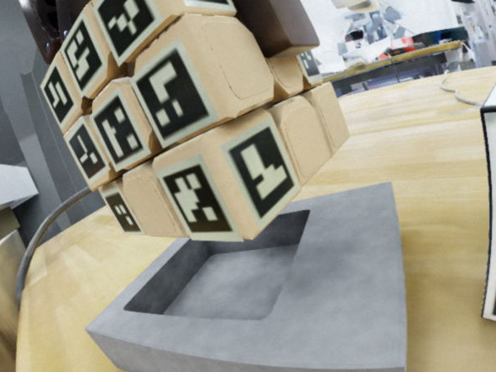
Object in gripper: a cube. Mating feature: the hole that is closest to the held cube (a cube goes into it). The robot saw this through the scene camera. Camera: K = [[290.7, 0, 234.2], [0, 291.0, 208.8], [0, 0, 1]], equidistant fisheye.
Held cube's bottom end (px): (237, 186)
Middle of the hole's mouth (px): (220, 259)
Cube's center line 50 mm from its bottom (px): (167, 30)
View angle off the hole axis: 65°
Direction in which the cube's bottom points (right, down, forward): [0.39, 0.87, 0.31]
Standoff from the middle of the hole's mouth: 26 mm
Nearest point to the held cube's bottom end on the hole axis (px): (190, 196)
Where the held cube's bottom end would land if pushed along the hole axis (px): (267, 258)

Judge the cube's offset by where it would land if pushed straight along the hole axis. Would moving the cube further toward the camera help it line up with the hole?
No

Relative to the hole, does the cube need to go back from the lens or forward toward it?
Back from the lens, 14 mm.

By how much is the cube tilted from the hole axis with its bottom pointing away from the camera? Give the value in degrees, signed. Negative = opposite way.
0

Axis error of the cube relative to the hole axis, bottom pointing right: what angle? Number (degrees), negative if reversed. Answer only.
1

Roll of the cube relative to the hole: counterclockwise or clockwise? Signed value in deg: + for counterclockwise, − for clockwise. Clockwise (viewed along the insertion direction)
-15
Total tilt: 1°
